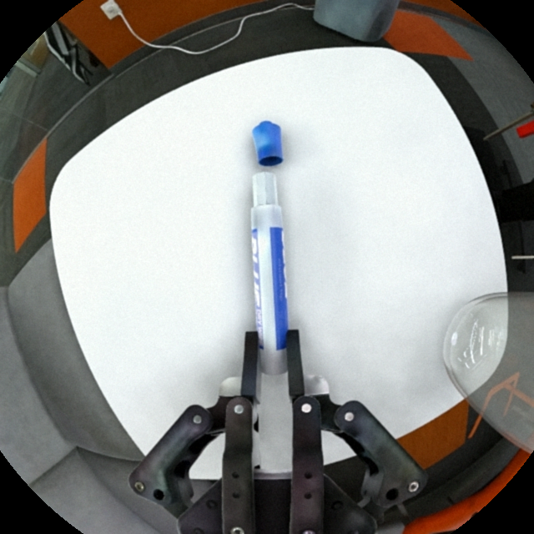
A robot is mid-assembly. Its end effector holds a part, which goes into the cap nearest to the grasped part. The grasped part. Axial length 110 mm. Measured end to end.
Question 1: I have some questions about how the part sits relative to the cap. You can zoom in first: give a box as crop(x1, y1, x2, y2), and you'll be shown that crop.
crop(200, 110, 330, 240)
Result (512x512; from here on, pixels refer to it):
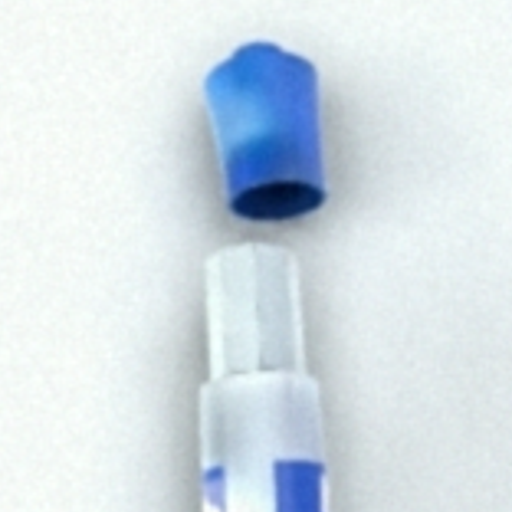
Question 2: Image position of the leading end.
(251, 259)
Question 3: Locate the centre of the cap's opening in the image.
(277, 201)
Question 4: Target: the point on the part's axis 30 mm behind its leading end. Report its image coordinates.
(263, 464)
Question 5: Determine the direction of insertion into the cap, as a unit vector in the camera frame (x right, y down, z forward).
[-0.11, -0.99, -0.02]
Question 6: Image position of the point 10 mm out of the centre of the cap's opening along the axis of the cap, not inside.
(284, 258)
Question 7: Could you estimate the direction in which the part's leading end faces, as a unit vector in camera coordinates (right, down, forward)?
[-0.05, -1.00, -0.03]
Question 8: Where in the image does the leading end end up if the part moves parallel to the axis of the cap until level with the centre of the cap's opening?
(241, 178)
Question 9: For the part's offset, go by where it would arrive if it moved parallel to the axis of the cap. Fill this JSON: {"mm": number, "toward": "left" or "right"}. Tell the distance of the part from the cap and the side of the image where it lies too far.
{"mm": 4.9, "toward": "left"}
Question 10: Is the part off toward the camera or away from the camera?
toward the camera
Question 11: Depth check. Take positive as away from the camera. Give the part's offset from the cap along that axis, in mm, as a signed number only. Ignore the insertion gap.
-9.5
